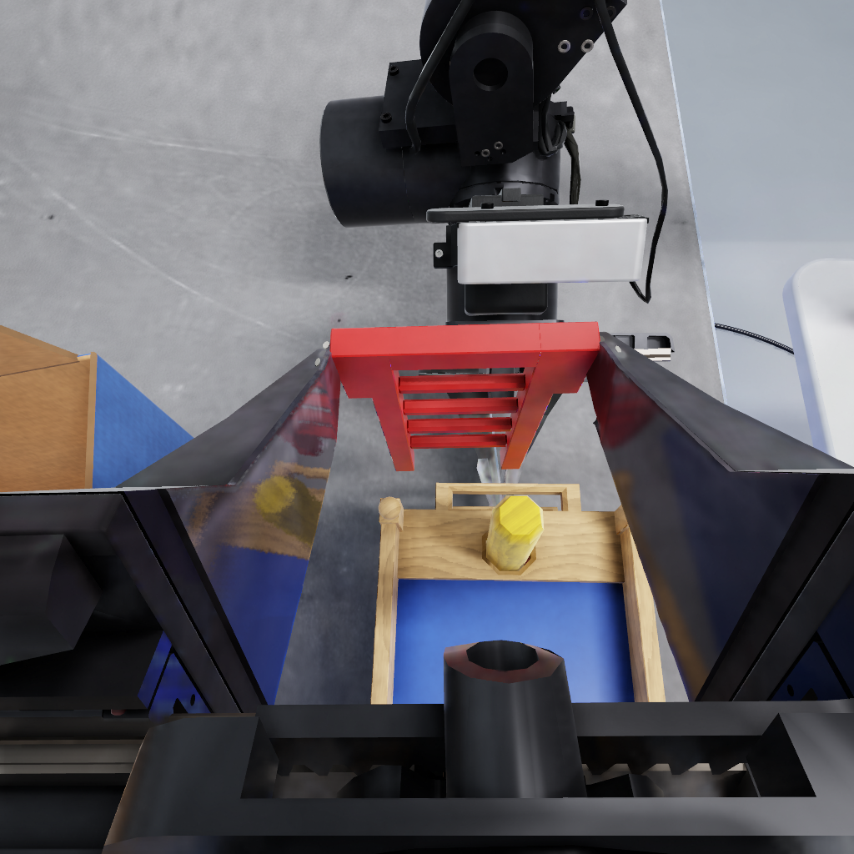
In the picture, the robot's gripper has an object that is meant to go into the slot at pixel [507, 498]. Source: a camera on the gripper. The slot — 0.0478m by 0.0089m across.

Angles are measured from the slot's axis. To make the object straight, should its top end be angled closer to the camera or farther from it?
It should be angled farther from the camera.
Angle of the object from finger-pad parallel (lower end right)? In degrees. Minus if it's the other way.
-1
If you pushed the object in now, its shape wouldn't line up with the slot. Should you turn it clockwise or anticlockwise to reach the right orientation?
Turn it clockwise.
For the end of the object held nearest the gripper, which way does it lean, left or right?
right
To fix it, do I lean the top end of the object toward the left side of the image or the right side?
Left side
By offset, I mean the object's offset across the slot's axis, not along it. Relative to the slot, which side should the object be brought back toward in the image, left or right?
Right
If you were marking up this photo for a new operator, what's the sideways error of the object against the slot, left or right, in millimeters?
Left, 22 mm
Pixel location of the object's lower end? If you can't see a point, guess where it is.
(457,464)
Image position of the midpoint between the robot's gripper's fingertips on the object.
(463,362)
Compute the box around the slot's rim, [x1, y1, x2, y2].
[449, 487, 566, 510]
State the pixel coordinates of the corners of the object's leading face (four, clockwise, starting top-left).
(399,459), (514,457), (515,469), (399,471)
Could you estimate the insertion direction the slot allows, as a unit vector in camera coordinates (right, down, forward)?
[0.06, 0.39, 0.92]
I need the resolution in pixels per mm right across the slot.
2.4
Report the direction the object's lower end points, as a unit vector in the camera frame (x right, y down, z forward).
[0.03, 0.33, 0.94]
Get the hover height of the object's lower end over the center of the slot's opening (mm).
34
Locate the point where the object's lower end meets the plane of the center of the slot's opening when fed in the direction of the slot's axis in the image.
(457,490)
